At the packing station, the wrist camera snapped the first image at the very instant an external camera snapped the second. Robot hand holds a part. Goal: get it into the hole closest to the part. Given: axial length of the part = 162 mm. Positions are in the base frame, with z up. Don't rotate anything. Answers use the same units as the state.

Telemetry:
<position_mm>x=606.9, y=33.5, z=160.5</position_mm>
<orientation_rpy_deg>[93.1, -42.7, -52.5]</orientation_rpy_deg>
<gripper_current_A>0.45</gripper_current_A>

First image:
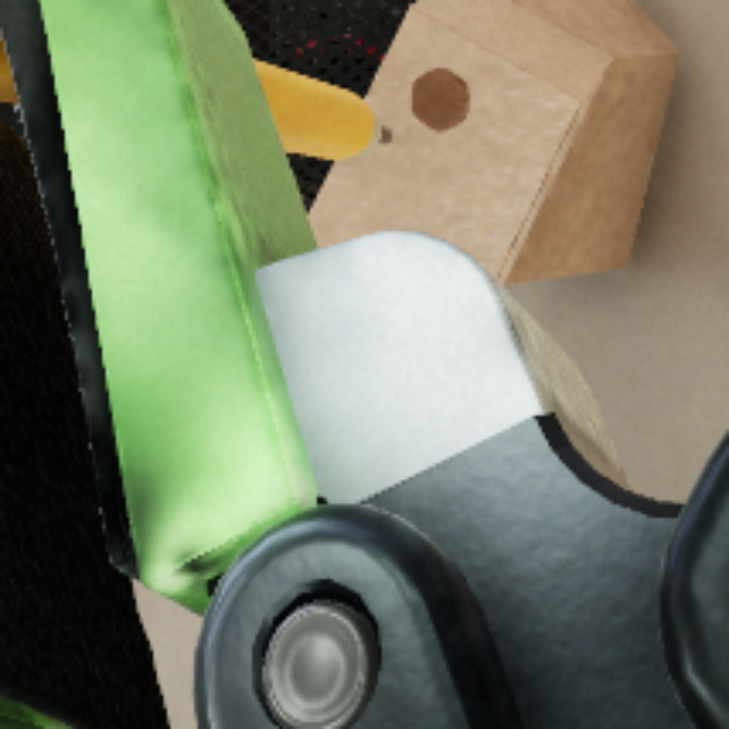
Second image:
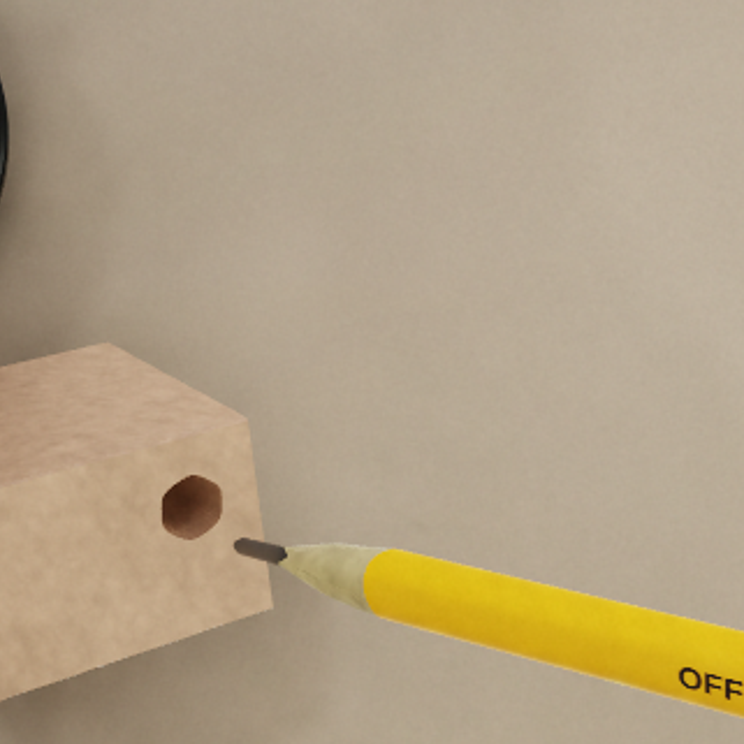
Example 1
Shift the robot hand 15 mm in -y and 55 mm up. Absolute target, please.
x=606.9, y=18.5, z=215.5
